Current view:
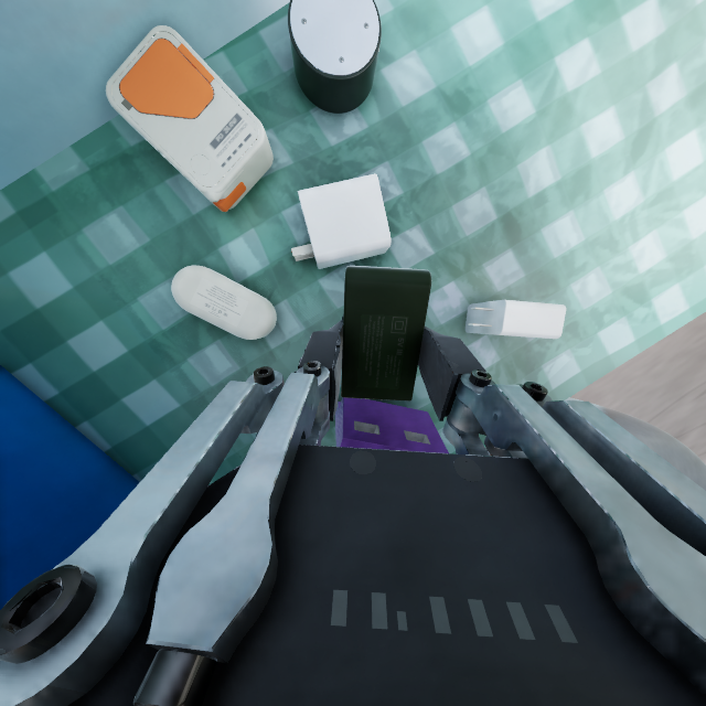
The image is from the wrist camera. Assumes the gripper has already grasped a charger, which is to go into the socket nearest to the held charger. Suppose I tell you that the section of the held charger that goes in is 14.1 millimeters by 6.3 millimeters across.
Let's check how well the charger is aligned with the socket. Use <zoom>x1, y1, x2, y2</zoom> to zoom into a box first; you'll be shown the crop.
<zoom>260, 310, 430, 480</zoom>
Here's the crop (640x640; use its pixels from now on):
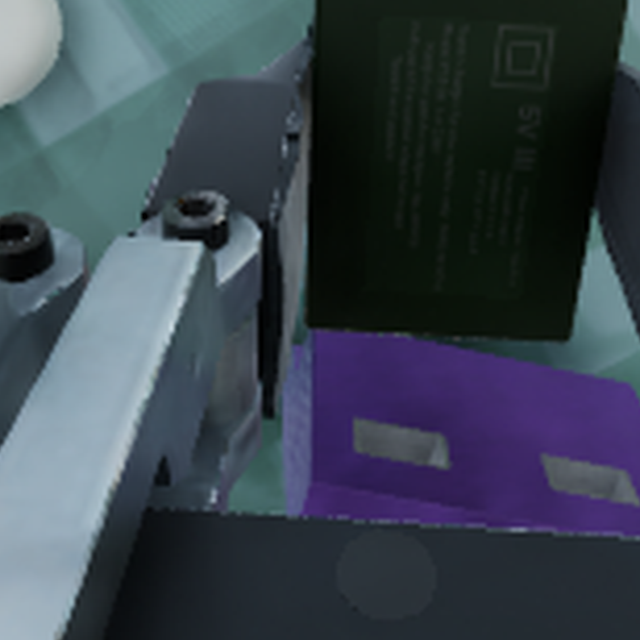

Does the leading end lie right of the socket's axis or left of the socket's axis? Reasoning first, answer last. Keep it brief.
Leading end at (417, 328), socket at (401, 443)
Gap along the axis ≈ 24.3 mm
Pushed straight in, it lands at (379, 435)
Its miss has a component of 23.4 px left
Scale that way ≈ 5.49 px/mm
Offset = 23.4 / 5.49 = 4.3 mm
Answer: Left

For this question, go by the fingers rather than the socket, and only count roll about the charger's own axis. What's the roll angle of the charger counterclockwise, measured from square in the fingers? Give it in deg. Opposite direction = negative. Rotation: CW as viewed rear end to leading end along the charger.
1

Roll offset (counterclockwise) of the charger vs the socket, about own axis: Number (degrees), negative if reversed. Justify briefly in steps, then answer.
Across its leading end, its midline runs from (376, 326) to (457, 331)
Matched to the socket, that would run from (376, 328) to (457, 329)
So it's rolled about 3° clockwise
Answer: -3

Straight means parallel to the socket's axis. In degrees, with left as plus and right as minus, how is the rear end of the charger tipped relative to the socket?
+12°

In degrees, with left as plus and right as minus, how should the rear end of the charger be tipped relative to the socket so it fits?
-12°
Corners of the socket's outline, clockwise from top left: (358, 420), (439, 436), (445, 467), (360, 451)
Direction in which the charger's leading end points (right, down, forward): [-0.05, 0.93, 0.37]
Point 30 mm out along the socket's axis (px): (450, 309)
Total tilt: 12°
